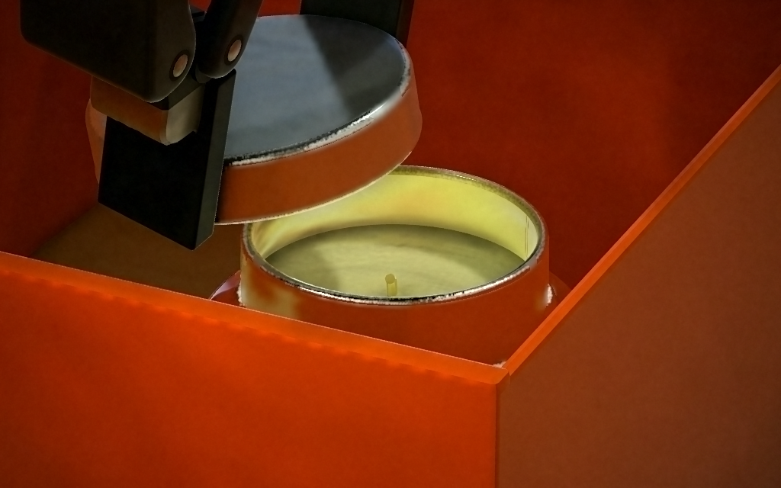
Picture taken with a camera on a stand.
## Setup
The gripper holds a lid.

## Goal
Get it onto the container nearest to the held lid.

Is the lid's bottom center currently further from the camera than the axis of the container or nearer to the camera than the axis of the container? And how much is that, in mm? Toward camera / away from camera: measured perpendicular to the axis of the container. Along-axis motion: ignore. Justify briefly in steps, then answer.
Bottom at [259, 145], container at [394, 228]
Gap along the axis ≈ 10.8 mm
Pushed straight on, it lands at [260, 196]
Its miss has a component of 33.0 px further from the camera
Scale that way ≈ 2.29 px/mm
Offset = 33.0 / 2.29 = 14.4 mm
Final answer: 14.4 mm further

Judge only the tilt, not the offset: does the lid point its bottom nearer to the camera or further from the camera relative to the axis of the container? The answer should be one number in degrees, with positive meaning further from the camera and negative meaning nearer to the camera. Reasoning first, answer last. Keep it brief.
If it were straight, the lid would be seen about 65° from end-on
It's seen about 64° from end-on
Its back end leans 65 - 64 = 1° nearer to the camera, so its bottom points further from the camera
Final answer: 1

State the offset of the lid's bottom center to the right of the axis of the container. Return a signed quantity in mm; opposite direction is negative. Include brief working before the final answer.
Bottom at [259, 145], container at [394, 228]
Gap along the axis ≈ 10.8 mm
Pushed straight on, it lands at [260, 196]
Its miss has a component of 134.7 px to the left
Scale that way ≈ 5.21 px/mm
Offset = 134.7 / 5.21 = 25.9 mm
Final answer: -25.9

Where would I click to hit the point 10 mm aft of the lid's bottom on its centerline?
[250, 99]

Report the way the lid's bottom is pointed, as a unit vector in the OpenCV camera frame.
[0.14, 0.87, 0.48]

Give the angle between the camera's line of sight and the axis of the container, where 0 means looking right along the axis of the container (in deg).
64

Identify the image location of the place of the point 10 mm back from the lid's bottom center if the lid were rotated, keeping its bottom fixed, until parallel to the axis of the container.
[258, 98]

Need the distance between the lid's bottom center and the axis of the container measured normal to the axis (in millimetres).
29.6
